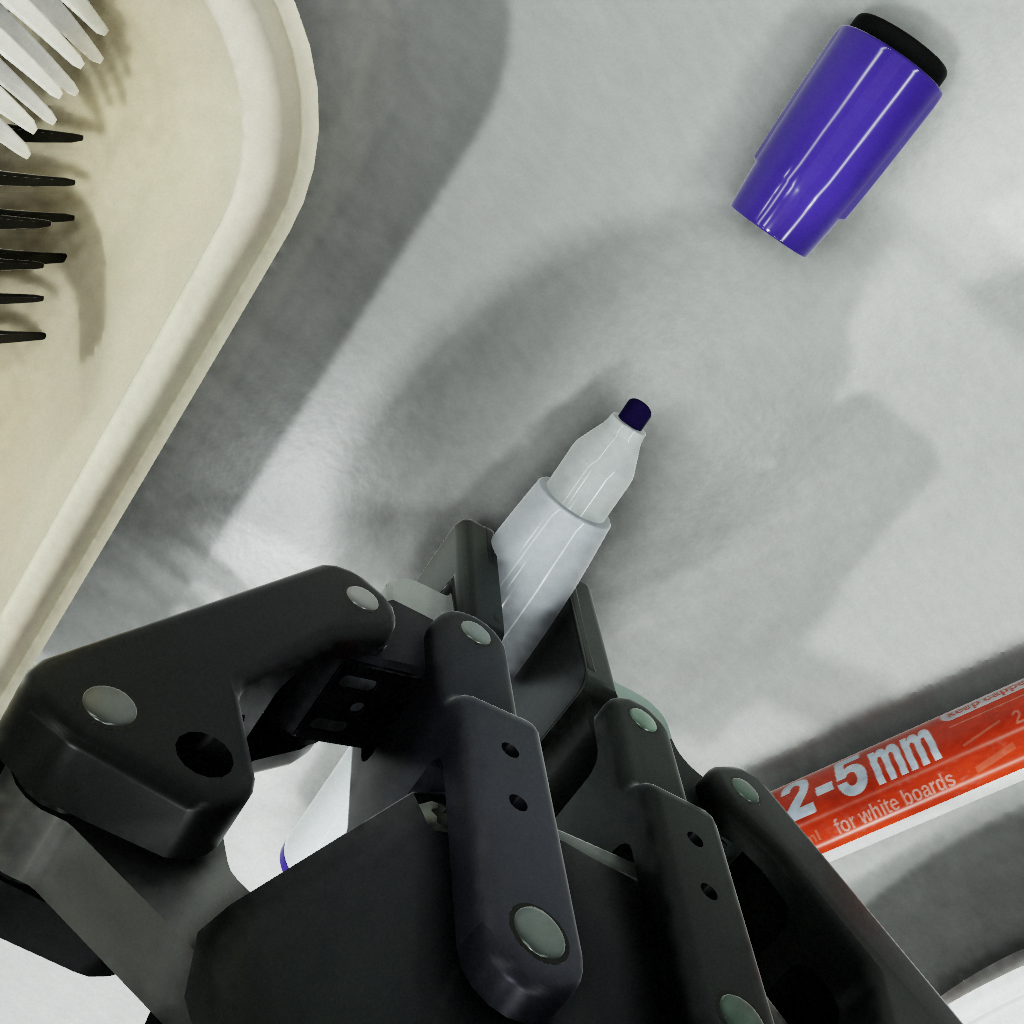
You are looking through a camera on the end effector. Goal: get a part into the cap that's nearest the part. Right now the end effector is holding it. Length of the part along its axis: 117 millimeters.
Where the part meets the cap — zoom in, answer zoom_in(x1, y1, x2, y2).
zoom_in(450, 50, 940, 540)
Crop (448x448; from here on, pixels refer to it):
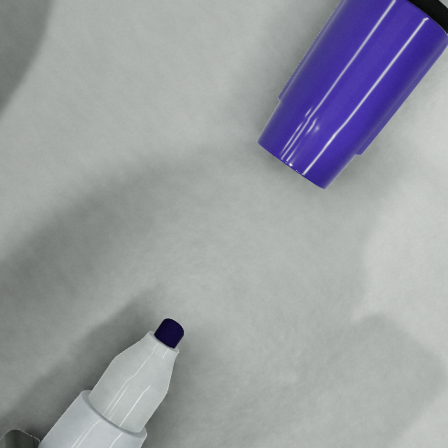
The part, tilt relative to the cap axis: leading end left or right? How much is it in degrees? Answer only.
1.2° left
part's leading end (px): (177, 321)
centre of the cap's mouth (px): (290, 166)
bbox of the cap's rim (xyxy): [261, 145, 320, 187]
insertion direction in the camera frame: [0.54, -0.77, -0.35]
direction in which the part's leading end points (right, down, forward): [0.53, -0.79, -0.32]
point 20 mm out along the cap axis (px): (221, 261)
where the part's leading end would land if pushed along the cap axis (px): (289, 165)
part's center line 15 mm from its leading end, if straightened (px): (131, 384)
